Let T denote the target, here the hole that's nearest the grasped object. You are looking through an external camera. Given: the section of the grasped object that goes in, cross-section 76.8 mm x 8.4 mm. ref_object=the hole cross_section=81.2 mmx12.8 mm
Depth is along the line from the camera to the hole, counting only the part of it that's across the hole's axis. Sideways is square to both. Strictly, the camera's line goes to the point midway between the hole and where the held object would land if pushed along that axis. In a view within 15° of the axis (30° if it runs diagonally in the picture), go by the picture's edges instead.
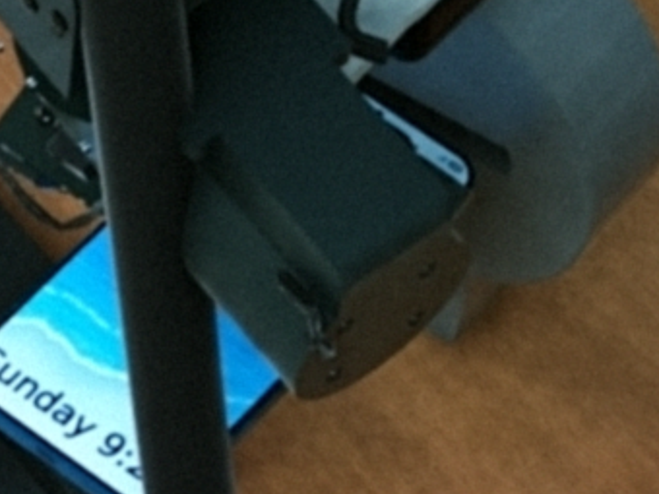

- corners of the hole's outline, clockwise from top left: (294, 34), (510, 151), (511, 179), (296, 62)
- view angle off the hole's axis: 60°
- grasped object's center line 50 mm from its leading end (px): (286, 214)
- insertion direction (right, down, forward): [0.60, -0.63, 0.50]

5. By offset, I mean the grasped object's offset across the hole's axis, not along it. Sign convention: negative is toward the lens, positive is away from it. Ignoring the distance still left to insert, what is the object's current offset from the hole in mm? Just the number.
2

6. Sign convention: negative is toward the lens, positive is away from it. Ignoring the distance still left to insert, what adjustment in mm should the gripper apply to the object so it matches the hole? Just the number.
-2

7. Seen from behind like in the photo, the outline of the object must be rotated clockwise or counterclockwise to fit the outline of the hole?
counterclockwise

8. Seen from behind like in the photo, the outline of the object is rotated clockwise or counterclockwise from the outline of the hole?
clockwise
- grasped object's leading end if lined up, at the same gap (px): (396, 111)
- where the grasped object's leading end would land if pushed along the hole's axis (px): (397, 106)
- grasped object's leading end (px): (391, 112)
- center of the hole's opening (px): (402, 105)
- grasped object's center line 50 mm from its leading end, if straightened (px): (289, 217)
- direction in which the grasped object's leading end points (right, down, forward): [0.62, -0.61, 0.50]
